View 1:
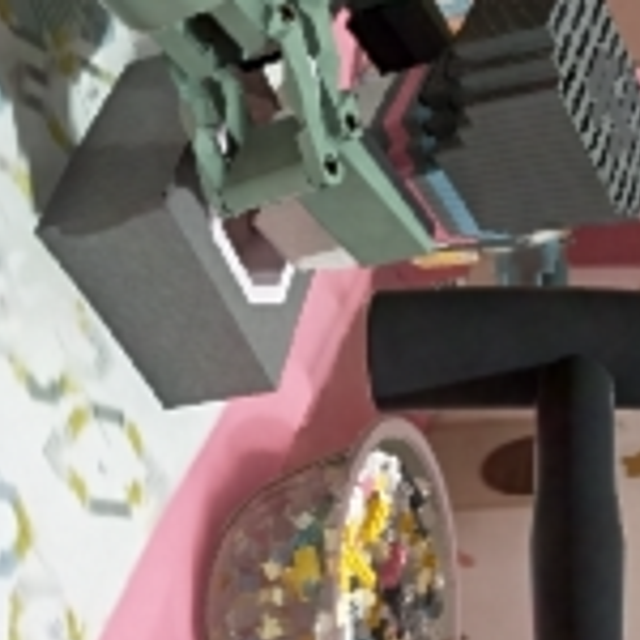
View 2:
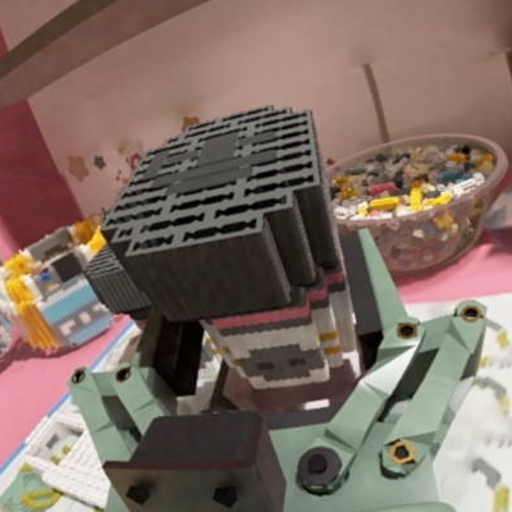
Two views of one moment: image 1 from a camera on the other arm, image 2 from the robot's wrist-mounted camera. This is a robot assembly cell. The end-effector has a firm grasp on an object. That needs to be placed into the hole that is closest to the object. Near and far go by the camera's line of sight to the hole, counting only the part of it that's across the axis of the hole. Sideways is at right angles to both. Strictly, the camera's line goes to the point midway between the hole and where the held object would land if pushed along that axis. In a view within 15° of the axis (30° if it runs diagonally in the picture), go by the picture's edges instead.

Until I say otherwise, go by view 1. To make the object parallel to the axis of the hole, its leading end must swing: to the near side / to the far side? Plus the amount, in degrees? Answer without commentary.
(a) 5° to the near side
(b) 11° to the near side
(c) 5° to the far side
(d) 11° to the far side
b
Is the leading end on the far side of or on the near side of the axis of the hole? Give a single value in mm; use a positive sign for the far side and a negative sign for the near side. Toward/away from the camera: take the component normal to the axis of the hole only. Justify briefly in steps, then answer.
View 1: leading end at [299, 192], hole at [261, 197]
View 2: leading end at [292, 340], hole at [300, 358]
Let g be the gap along the axis, d the offset away from view 1's camera, and s the offset downward in view 1
s ≈ 0.4 mm
In view 1 it looks 11.8 mm out along the axis: 0.93 g + 0.37 d = 11.8
In view 2 it looks -0.2 mm across the axis (right is positive): -0.6 d + 0.8 s = -0.2
Solving: g = 12.3 mm, d = 0.9 mm
Final answer: +0.9
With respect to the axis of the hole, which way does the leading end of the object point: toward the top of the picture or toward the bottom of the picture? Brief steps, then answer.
Leading end at [299, 192]
50 mm back along its center line: [445, 154]
If it were straight, that would be at [458, 172]
The difference has a component of 18.4 px toward the top of the picture
At about 2.85 px/mm, that's 18.4 / 2.85 = 6.5 mm
Its tail end leans asin(6.5 / 50) = 7° that way, so its leading end points toward the bottom of the picture
Final answer: down
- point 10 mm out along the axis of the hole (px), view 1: [291, 192]
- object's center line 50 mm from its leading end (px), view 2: [263, 266]
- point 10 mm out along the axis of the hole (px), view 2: [294, 344]
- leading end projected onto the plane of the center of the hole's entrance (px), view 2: [299, 357]
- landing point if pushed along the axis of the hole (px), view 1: [262, 198]
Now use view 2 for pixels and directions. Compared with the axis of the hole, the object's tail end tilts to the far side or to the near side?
near side
